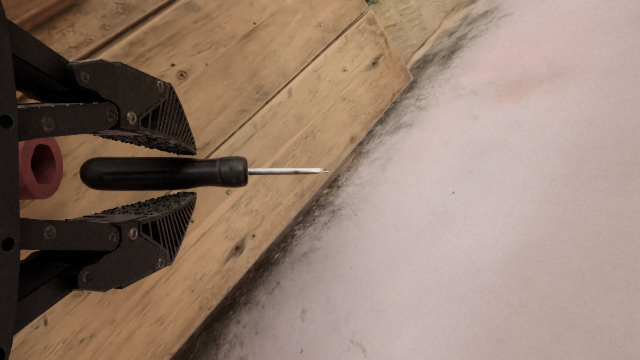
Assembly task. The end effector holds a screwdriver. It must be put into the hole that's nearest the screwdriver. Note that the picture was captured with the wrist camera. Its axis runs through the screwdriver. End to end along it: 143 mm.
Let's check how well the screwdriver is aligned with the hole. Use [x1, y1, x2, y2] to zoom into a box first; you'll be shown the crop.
[0, 80, 240, 320]
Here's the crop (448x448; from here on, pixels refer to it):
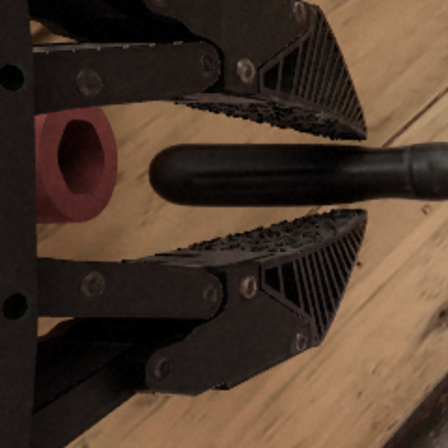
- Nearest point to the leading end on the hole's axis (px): (136, 157)

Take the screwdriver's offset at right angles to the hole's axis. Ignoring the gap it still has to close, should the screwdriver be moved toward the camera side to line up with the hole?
Yes

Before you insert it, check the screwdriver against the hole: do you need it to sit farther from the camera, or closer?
Closer
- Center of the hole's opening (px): (82, 157)
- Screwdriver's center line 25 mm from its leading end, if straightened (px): (243, 172)

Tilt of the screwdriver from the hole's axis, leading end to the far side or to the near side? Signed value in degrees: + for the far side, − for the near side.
-1
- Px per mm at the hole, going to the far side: 2.2
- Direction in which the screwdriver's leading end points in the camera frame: [-0.98, 0.01, -0.20]
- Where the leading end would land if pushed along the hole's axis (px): (100, 175)
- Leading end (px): (152, 174)
